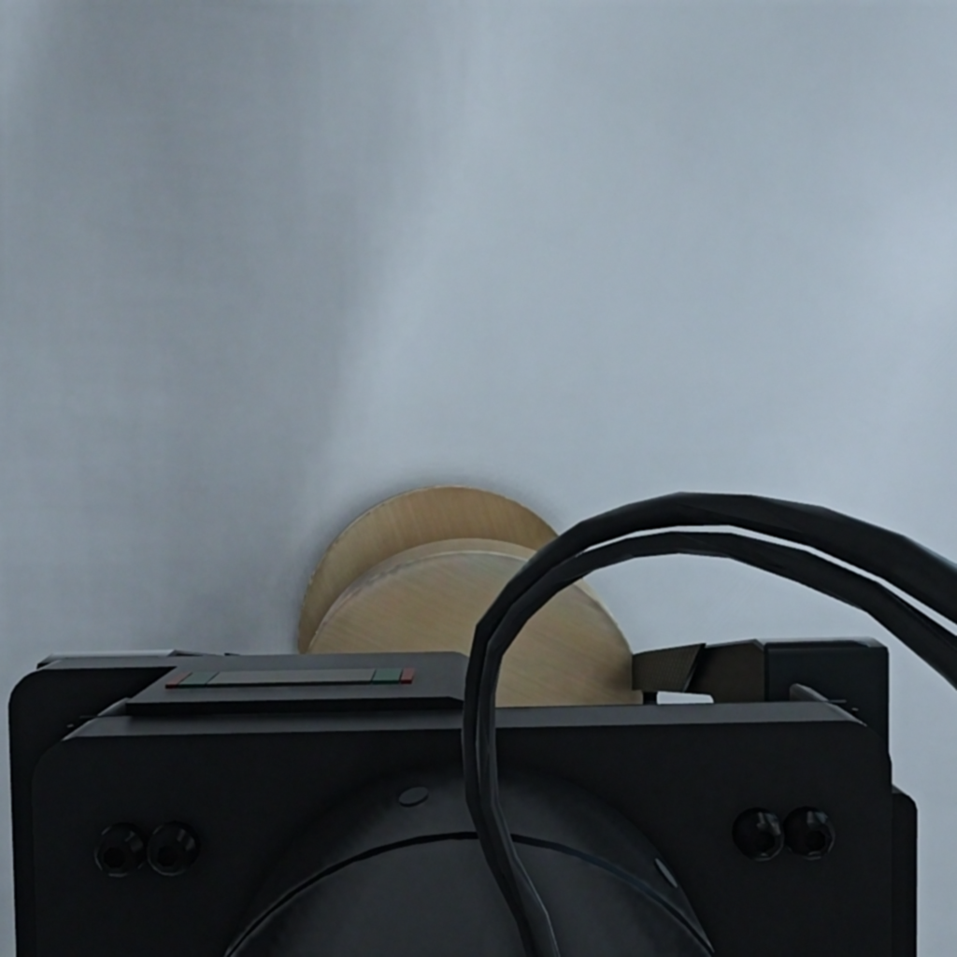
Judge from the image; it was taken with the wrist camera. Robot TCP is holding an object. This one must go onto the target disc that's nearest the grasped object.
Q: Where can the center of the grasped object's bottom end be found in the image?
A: (469, 695)
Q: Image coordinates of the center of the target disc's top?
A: (452, 635)
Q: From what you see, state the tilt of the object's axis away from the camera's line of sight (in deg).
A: 30.4 degrees
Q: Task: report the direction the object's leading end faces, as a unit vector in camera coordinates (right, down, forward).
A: [-0.02, -0.20, 0.98]
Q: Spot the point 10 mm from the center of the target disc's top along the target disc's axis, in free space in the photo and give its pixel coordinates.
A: (458, 644)
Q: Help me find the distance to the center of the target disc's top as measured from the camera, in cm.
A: 20.0 cm
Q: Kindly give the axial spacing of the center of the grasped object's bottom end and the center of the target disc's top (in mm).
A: 19 mm
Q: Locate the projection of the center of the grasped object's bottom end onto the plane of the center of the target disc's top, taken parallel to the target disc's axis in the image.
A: (456, 673)
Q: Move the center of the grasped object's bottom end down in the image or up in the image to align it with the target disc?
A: Up
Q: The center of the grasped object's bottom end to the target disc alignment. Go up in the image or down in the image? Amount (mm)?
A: Up, 12 mm
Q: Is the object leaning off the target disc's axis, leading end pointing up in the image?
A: Yes
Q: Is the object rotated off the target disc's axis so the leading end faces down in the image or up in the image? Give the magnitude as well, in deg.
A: Up, 10.0 degrees
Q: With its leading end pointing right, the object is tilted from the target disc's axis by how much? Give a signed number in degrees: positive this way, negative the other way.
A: 11.3
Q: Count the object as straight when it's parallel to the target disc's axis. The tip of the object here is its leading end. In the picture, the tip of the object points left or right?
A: right
